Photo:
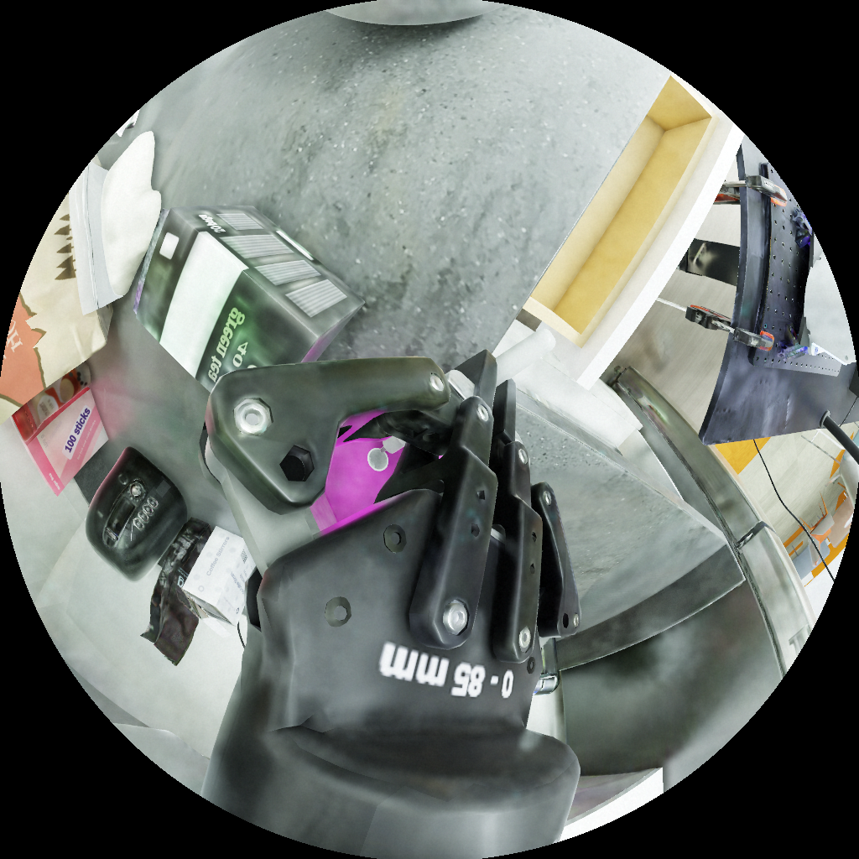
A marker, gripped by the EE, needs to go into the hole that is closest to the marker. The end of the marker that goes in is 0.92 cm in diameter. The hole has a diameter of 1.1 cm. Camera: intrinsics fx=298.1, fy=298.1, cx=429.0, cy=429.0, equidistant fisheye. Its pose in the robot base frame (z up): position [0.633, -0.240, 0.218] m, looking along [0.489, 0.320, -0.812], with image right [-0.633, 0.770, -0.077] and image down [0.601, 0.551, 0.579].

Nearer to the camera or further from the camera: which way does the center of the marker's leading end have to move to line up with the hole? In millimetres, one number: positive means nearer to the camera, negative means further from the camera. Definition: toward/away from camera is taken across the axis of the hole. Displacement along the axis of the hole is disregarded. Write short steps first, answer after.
Leading end at (380, 451), hole at (378, 459)
Gap along the axis ≈ 2.2 mm
Pushed straight in, it lands at (378, 452)
Its miss has a component of 3.8 px further from the camera
Scale that way ≈ 1.55 px/mm
Offset = 3.8 / 1.55 = 2.5 mm
=> 2.5

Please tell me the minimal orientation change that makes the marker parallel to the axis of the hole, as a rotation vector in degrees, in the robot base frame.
[3, 18, 4]

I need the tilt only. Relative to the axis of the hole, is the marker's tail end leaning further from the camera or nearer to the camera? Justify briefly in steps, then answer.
If it were straight, the marker would be seen about 33° from end-on
It's seen about 51° from end-on
Its tail end leans 51 - 33 = 18° further from the camera, so its leading end points nearer to the camera
=> Further

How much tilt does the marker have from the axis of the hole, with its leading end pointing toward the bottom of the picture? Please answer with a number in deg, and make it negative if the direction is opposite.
6

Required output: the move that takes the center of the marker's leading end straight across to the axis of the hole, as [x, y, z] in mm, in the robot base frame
[1.5, 1.3, 3.5]

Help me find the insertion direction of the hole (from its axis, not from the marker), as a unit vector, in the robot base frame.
[0.93, -0.07, -0.36]

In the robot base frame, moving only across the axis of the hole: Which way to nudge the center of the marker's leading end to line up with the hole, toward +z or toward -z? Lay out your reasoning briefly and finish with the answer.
Move toward the bottom of the picture ≈ 3.2 mm, along [0.26, 0.83, 0.49]
Move further from the camera ≈ -2.5 mm, along [-0.27, 0.55, -0.79]
z: 3.2 × 0.49 + -2.5 × -0.79 = 3.5 mm
=> +z

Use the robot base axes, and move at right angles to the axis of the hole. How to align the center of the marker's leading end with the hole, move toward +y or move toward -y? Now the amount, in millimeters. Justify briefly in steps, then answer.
Move toward the bottom of the picture ≈ 3.2 mm, along [0.26, 0.83, 0.49]
Move further from the camera ≈ -2.5 mm, along [-0.27, 0.55, -0.79]
y: 3.2 × 0.83 + -2.5 × 0.55 = 1.3 mm
=> 1.3 mm +y
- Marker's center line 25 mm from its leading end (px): (413, 428)
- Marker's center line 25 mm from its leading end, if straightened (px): (406, 438)
